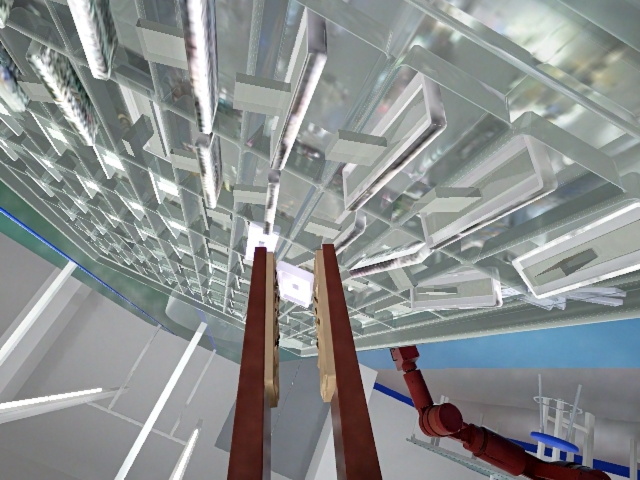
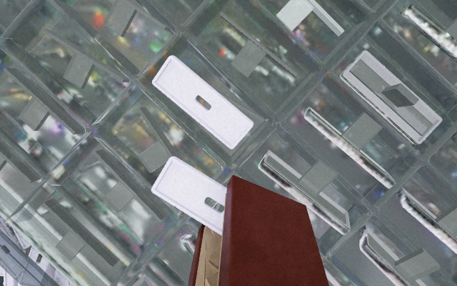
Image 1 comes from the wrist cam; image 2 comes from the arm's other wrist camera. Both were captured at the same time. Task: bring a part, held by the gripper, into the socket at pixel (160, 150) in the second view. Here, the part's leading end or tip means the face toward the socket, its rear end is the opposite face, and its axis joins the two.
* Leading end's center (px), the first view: [297, 282]
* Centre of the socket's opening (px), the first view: [304, 269]
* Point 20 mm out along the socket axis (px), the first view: [285, 310]
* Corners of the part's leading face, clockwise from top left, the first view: [279, 259], [315, 273], [311, 301], [283, 289]
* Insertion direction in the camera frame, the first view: [0.37, -0.83, 0.41]
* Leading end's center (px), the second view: [214, 204]
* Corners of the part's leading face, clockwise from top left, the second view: [173, 154], [278, 219], [257, 254], [152, 189]
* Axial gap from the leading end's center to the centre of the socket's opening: 14.2 mm
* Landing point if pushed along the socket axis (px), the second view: [218, 194]
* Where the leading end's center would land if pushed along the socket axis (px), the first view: [312, 249]
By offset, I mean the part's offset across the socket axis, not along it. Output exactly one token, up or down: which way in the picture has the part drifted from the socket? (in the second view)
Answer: down
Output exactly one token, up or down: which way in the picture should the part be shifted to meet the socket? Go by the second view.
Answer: up
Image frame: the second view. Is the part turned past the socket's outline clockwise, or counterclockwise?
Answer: counterclockwise
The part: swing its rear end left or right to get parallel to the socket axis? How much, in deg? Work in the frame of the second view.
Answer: 1° right
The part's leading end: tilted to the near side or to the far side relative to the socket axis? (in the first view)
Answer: Near side
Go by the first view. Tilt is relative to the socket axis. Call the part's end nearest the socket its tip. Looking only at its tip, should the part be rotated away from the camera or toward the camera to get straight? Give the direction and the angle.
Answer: Away from the camera, 2°
